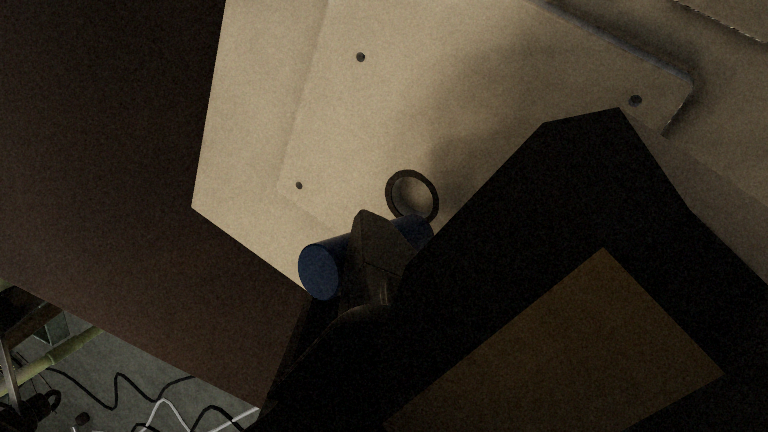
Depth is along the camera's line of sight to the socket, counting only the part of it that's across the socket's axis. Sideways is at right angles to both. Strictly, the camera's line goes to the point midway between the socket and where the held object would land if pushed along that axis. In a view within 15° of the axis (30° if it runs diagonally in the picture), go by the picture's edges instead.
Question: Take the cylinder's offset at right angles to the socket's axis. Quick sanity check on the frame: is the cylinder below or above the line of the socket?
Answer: Below
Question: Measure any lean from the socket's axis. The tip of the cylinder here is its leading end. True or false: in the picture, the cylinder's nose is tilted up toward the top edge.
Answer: False
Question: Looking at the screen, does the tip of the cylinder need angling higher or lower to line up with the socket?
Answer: Higher
